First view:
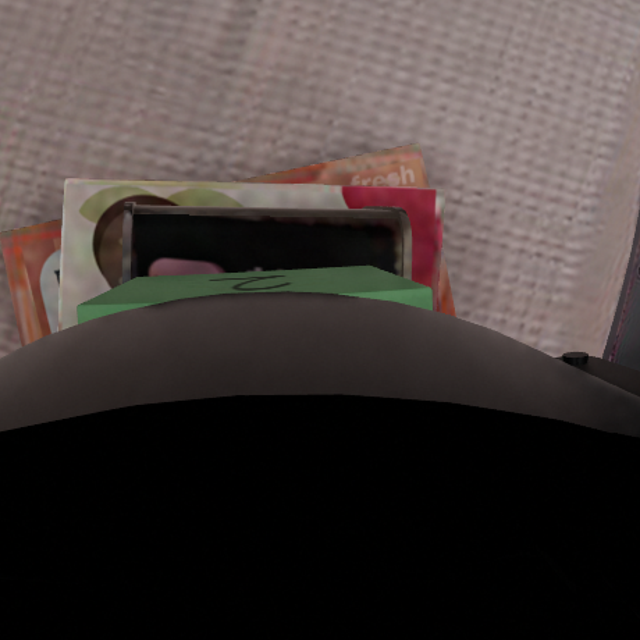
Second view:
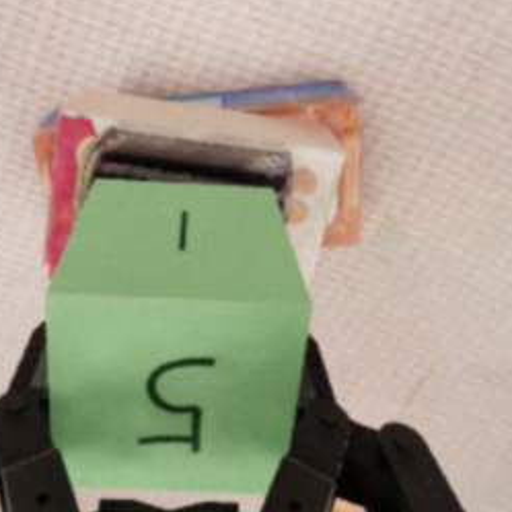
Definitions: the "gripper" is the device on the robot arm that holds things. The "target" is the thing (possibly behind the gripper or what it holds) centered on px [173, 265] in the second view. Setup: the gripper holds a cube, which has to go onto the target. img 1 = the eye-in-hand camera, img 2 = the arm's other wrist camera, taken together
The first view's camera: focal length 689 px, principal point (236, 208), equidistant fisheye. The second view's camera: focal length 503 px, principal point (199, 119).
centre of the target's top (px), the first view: (266, 353)
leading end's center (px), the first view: (259, 388)
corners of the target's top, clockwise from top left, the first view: (120, 222), (412, 227), (400, 467), (121, 469)
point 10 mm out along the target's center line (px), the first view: (268, 360)
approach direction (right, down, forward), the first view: [-0.03, 0.00, 1.00]
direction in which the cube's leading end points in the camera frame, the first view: [0.02, 0.02, 1.00]
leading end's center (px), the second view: (180, 259)
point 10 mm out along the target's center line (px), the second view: (170, 279)
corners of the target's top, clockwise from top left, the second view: (75, 167), (292, 197), (261, 353), (65, 325)
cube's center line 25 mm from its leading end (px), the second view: (178, 299)
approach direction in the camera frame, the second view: [0.04, -0.29, 0.96]
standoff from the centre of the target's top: 8 mm
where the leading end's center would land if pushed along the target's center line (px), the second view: (181, 248)
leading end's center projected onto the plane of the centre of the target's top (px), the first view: (257, 381)
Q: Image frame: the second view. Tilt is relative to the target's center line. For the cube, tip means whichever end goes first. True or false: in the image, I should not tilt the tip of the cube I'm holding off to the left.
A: True
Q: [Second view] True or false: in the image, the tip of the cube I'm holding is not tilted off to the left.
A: False
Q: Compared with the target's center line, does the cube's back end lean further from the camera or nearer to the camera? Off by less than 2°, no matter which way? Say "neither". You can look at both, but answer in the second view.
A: neither
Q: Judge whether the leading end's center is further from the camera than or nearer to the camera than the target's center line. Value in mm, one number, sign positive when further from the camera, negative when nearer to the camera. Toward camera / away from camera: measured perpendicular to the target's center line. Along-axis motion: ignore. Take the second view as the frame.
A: -9
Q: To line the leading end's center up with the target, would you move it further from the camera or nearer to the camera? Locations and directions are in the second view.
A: further
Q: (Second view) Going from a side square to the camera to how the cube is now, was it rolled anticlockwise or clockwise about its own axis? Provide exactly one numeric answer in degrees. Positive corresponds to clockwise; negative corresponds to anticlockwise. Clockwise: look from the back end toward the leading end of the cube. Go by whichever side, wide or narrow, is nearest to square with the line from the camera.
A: 1
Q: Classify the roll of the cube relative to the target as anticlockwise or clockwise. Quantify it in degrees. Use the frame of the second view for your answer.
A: 4° anticlockwise
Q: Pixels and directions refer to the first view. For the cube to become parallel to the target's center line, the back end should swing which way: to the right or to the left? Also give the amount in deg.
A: 3° right
